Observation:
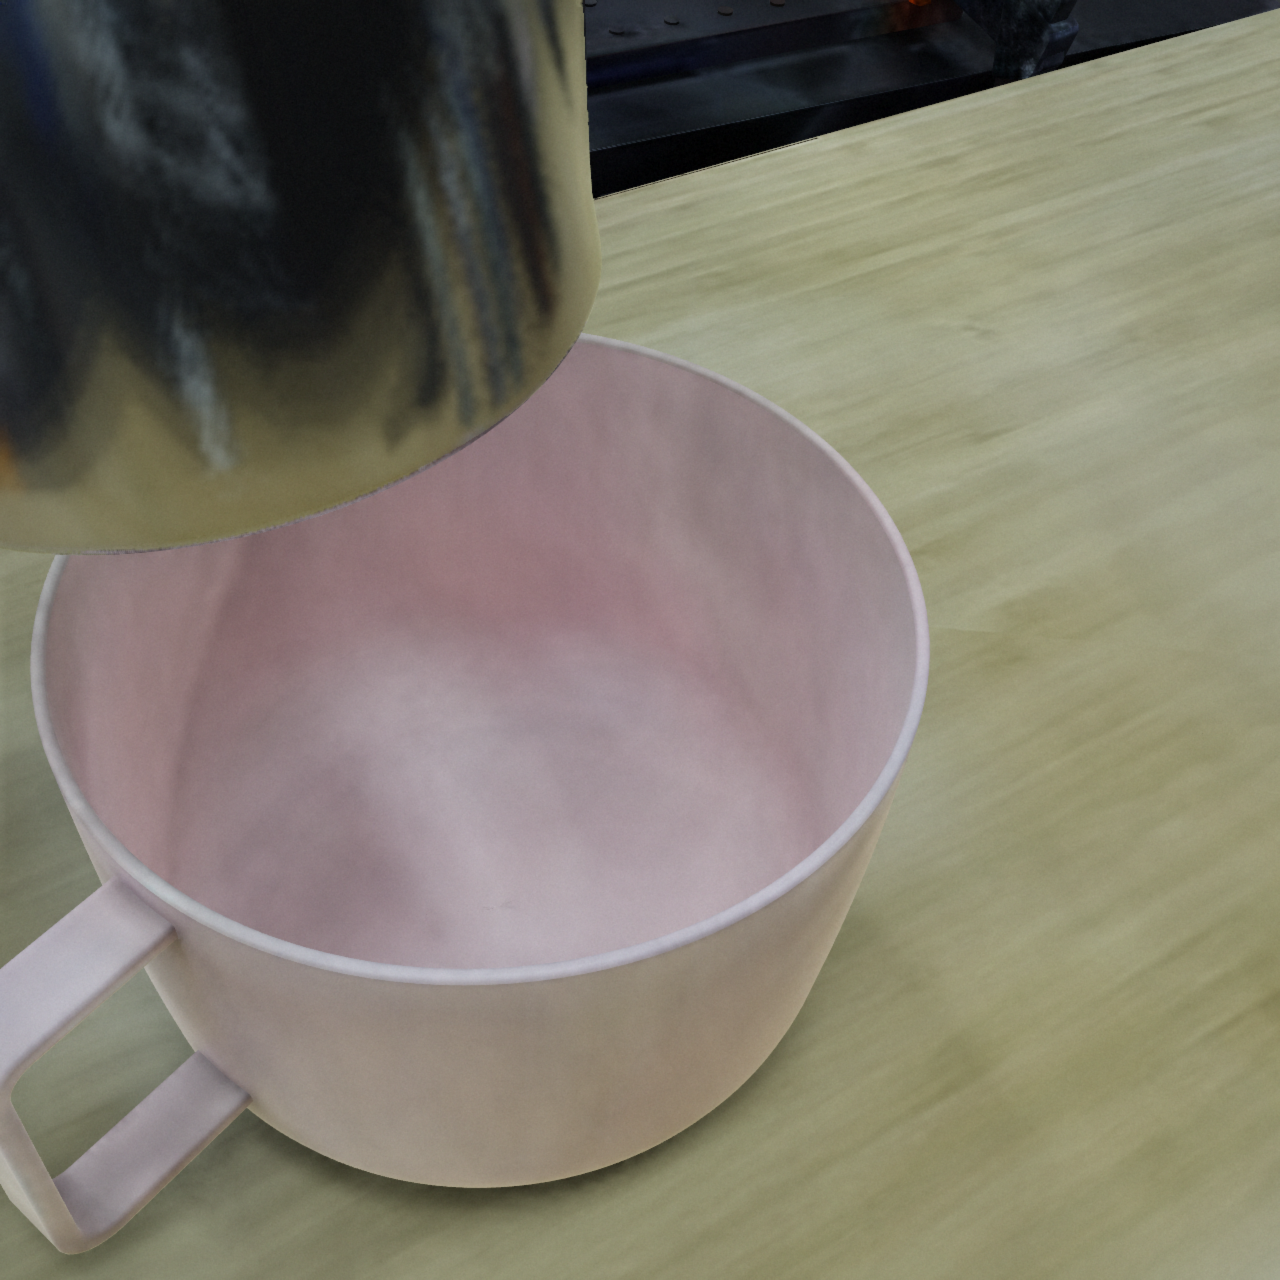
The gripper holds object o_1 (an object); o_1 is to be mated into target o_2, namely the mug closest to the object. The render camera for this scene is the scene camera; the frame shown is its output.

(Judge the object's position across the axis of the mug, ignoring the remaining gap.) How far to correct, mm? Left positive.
-27 mm
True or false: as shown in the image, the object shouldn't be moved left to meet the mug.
True
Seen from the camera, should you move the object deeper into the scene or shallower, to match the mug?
Deeper
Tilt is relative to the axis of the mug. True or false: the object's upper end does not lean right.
true
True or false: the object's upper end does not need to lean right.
false
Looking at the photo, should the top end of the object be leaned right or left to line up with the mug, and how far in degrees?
Right, 7°
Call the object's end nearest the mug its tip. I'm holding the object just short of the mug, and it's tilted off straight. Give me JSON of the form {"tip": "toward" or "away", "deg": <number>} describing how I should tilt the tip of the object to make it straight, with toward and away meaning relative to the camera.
{"tip": "away", "deg": 5}
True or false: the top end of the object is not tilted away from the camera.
False
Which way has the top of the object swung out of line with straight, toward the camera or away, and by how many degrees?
Away from the camera, 5°
